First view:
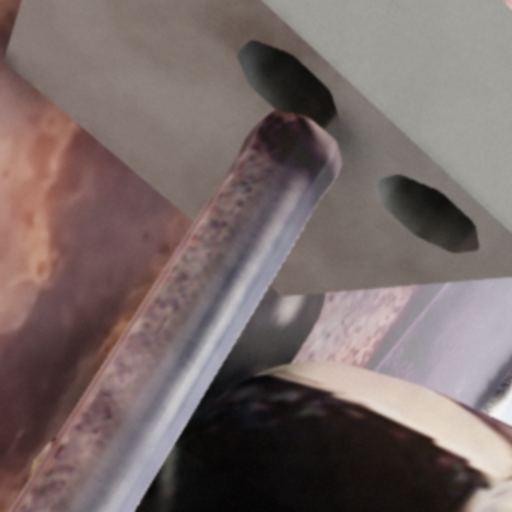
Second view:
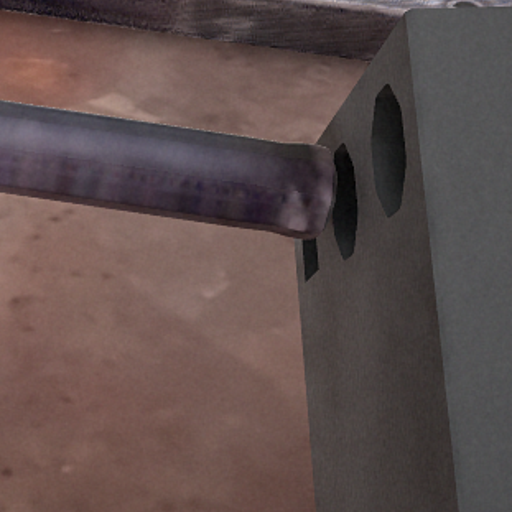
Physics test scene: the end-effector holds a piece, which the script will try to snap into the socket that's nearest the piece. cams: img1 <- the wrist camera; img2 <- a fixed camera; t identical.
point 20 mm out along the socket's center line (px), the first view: (194, 208)
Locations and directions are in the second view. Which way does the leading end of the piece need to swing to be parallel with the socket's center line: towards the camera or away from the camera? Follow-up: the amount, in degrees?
towards, 1.0 deg
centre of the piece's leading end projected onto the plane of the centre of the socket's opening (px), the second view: (352, 194)
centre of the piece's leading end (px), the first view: (303, 136)
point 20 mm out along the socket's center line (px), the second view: (199, 205)
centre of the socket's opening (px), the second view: (343, 201)
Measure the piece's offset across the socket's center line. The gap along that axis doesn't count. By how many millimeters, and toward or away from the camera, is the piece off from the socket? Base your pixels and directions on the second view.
6 mm toward the camera.
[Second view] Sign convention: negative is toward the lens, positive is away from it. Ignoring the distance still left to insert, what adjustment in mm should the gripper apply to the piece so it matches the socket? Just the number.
6
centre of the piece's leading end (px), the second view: (328, 195)
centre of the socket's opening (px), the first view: (287, 87)
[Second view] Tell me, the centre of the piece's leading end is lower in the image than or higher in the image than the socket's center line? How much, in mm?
higher, 1 mm
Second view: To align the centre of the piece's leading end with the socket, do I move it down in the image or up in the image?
down
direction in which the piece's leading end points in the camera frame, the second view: [0.99, 0.15, 0.00]
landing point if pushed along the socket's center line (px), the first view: (318, 117)
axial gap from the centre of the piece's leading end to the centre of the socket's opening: 3 mm
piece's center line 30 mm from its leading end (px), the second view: (109, 162)
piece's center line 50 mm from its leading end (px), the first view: (100, 464)
